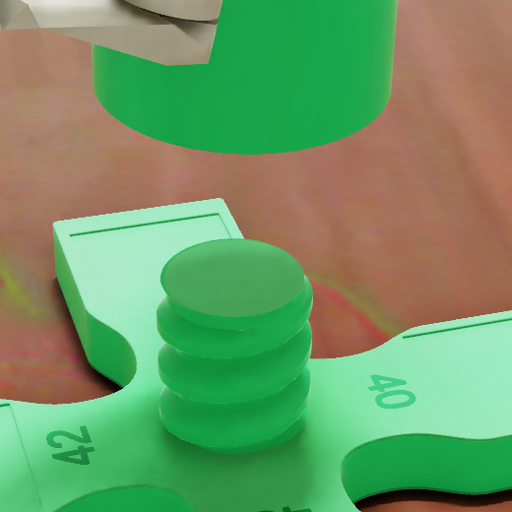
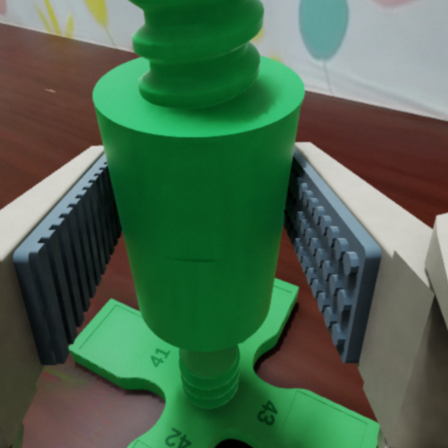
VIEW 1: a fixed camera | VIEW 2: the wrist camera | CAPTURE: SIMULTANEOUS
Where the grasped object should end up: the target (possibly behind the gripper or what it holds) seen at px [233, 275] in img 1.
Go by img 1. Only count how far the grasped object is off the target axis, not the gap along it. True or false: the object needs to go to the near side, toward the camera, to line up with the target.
True
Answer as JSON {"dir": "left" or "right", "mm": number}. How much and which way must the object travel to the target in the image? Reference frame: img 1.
{"dir": "left", "mm": 1.4}
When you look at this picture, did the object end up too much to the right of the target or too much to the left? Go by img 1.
right
